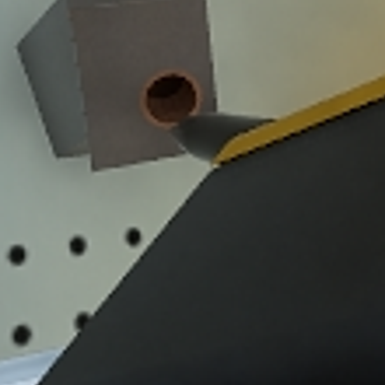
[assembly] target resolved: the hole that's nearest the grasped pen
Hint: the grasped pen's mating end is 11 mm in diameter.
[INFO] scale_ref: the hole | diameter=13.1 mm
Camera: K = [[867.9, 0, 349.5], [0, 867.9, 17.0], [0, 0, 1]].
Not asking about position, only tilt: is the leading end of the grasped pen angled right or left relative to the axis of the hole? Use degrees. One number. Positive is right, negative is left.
-20.9

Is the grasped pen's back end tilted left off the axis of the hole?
no

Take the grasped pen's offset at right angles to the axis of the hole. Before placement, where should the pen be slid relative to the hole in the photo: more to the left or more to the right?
It should be slid more to the right.

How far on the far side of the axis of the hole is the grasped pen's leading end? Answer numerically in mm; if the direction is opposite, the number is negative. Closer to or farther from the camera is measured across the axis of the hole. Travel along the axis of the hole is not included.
1

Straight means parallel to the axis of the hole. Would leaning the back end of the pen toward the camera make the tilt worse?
Yes

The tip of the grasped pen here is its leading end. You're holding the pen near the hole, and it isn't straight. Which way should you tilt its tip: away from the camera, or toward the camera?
toward

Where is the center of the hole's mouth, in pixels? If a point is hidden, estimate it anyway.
(171, 99)

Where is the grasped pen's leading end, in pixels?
(175, 131)

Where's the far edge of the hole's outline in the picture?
(180, 121)

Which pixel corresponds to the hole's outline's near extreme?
(161, 76)

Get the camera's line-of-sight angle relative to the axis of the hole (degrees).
19.1°

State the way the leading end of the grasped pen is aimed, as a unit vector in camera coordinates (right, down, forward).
[-0.59, 0.04, 0.81]

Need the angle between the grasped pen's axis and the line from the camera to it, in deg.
25.0°

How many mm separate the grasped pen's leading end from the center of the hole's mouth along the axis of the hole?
Hard to tell at this size: probably 0 to 23 mm. A closer look would help.

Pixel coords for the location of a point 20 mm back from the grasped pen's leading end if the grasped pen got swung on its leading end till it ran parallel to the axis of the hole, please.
(188, 161)

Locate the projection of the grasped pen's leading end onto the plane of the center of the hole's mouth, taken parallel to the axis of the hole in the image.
(165, 107)

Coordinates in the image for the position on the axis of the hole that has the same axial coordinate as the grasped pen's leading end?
(181, 122)
